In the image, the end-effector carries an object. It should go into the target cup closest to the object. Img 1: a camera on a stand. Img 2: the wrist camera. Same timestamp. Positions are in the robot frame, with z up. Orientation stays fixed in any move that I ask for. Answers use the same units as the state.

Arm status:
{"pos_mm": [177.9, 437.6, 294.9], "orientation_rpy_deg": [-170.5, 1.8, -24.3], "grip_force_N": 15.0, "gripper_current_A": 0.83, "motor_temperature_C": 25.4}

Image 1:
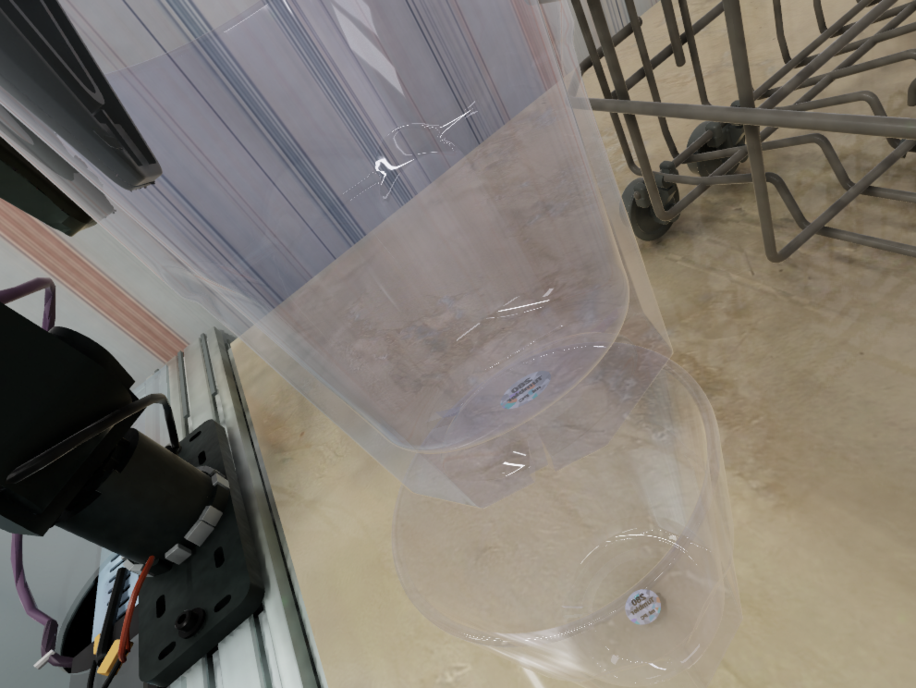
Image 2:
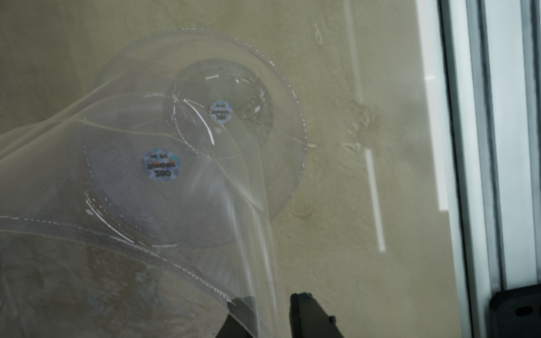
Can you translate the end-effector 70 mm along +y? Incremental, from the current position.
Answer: [0.0, 70.0, 0.0]
